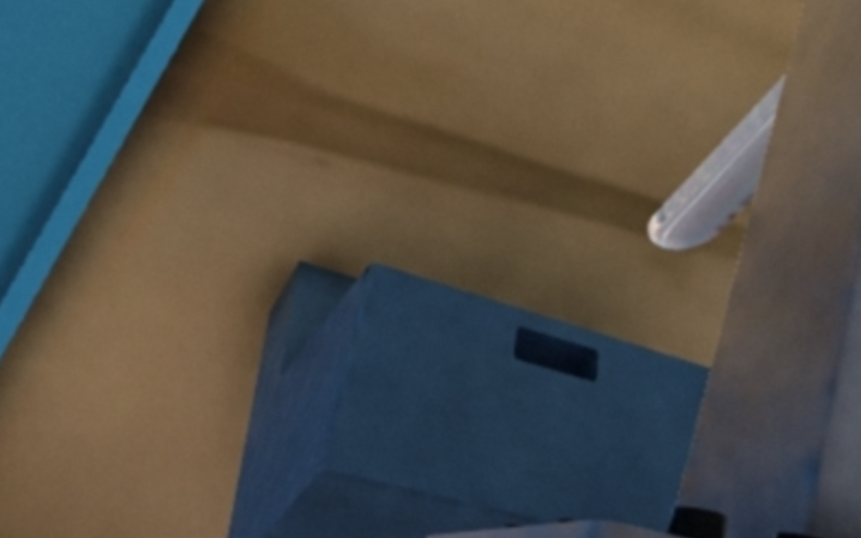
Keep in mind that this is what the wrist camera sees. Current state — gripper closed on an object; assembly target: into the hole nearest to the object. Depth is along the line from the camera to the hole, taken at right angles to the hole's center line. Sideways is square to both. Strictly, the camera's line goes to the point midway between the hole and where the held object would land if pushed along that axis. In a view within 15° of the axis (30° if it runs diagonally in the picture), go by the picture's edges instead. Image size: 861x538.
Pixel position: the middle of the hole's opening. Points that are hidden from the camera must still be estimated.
[557, 354]

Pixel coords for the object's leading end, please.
[665, 243]

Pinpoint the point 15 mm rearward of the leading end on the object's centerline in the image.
[720, 187]

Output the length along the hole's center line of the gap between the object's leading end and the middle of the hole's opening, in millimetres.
23.3

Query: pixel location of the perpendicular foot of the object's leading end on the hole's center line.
[642, 263]

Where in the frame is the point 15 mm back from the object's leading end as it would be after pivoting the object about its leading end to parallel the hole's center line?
[724, 180]

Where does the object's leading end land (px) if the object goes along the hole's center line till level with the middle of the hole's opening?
[582, 332]

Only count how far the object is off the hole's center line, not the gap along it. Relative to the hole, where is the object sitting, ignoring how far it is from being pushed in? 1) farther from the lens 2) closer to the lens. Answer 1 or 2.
1

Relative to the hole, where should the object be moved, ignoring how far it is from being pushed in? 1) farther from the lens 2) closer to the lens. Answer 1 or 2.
2

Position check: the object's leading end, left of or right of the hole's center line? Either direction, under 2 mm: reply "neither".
neither

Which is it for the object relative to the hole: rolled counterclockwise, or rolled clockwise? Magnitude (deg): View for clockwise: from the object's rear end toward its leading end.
8.3° counterclockwise

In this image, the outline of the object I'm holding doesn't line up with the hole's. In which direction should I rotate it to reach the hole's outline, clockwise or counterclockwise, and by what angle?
Clockwise, 8.3°.

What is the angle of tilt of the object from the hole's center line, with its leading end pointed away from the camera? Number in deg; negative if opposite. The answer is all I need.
5.9

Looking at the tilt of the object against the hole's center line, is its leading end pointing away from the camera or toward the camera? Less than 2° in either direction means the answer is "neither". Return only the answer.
Away
